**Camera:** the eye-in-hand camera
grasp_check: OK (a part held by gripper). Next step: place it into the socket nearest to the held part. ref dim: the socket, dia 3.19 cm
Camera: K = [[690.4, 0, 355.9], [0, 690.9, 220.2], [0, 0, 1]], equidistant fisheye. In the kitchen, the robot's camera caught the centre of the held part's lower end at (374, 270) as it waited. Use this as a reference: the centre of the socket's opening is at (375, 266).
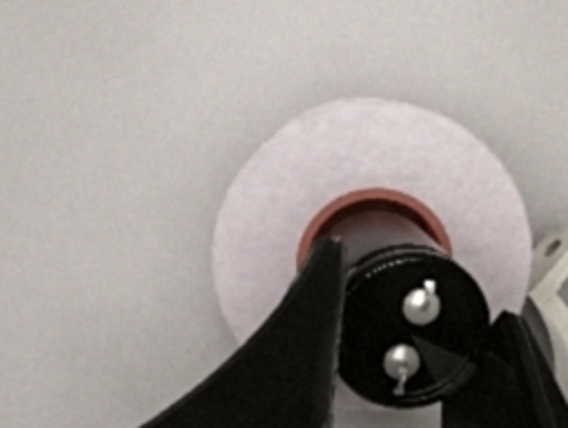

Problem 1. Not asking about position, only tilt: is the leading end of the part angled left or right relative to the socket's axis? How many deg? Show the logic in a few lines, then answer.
Leading end at (374, 270)
30 mm back along its center line: (397, 310)
If it were straight, that would be at (387, 313)
The difference has a component of 10.7 px right
At about 5.45 px/mm, that's 10.7 / 5.45 = 2.0 mm
Its tail end leans asin(2.0 / 30) = 4° that way, so its leading end points left
So: 4° left
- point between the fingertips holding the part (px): (405, 312)
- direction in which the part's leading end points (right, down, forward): [-0.12, -0.17, 0.98]
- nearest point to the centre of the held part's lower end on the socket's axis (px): (376, 270)
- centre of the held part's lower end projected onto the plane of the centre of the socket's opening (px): (373, 266)
